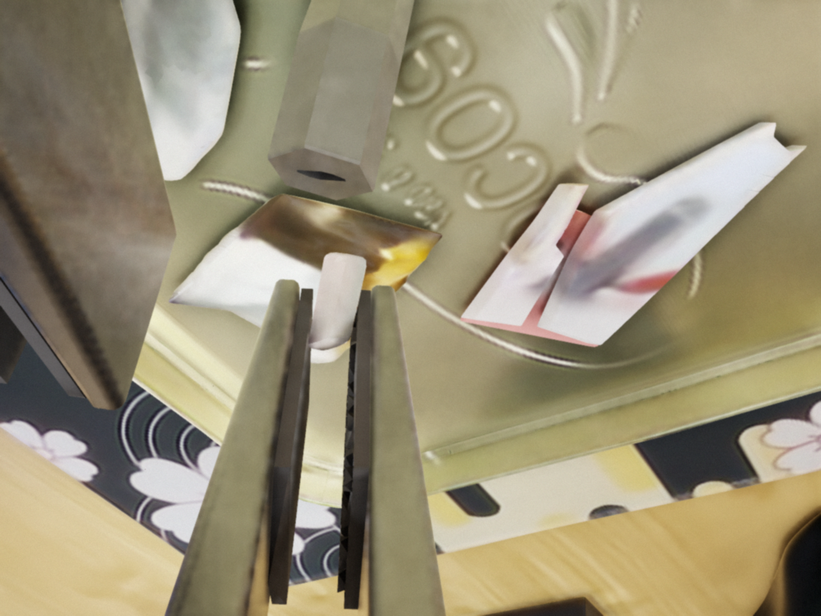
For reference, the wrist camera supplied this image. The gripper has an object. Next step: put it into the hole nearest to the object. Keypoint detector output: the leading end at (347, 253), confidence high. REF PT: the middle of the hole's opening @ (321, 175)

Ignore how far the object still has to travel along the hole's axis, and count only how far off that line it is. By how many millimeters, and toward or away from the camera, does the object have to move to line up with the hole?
2.9 mm toward the camera.

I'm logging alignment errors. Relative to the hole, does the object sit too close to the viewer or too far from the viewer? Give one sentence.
It sits too far from the viewer.

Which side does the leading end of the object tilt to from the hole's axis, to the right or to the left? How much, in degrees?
0°

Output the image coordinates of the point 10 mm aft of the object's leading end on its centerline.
(334, 310)

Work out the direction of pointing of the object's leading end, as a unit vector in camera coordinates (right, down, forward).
[0.18, -0.95, 0.25]

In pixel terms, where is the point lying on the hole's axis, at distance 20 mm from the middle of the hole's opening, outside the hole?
(295, 286)

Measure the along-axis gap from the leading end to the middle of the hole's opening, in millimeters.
11.5

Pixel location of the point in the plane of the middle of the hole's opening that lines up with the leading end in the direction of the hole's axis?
(360, 192)

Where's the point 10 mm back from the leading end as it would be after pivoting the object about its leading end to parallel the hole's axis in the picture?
(334, 309)

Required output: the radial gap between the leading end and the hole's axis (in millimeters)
7.6
